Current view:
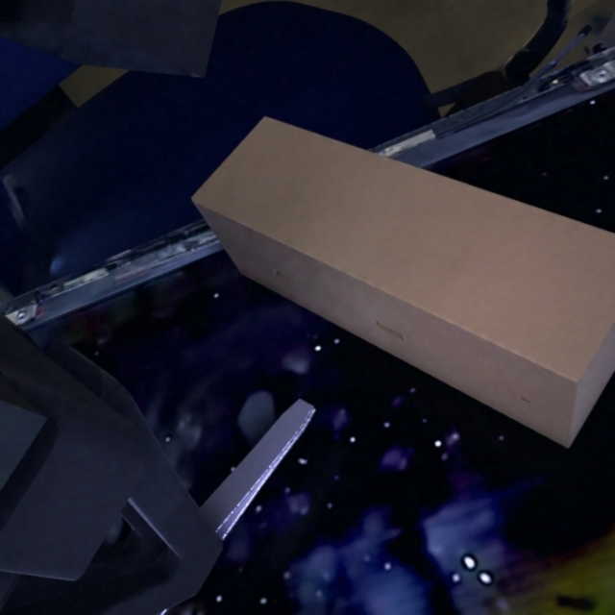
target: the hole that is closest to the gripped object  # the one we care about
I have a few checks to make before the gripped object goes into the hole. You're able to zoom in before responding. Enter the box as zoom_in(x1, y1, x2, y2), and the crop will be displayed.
zoom_in(220, 220, 500, 500)
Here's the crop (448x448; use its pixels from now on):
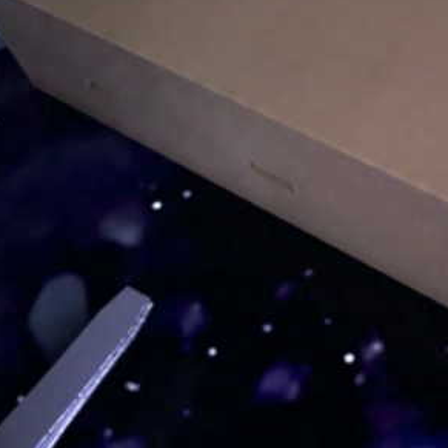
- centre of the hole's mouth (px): (271, 177)
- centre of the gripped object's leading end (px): (140, 295)
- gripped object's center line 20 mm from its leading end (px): (67, 386)
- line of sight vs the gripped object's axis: 77°
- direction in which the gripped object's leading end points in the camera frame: [0.61, -0.71, 0.34]
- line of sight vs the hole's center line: 72°
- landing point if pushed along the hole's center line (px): (237, 163)
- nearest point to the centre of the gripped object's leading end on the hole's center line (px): (172, 313)
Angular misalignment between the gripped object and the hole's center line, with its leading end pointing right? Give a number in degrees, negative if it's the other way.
2
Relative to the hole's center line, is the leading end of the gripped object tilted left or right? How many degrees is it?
2° right
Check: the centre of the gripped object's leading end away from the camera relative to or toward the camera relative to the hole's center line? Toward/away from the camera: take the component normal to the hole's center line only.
away
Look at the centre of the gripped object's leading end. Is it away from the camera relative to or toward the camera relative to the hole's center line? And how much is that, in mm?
5 mm away
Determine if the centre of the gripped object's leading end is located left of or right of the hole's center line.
left
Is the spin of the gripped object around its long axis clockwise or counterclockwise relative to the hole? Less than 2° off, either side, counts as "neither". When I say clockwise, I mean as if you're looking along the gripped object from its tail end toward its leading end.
counterclockwise
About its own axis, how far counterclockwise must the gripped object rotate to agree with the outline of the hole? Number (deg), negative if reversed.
-10
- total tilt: 5°
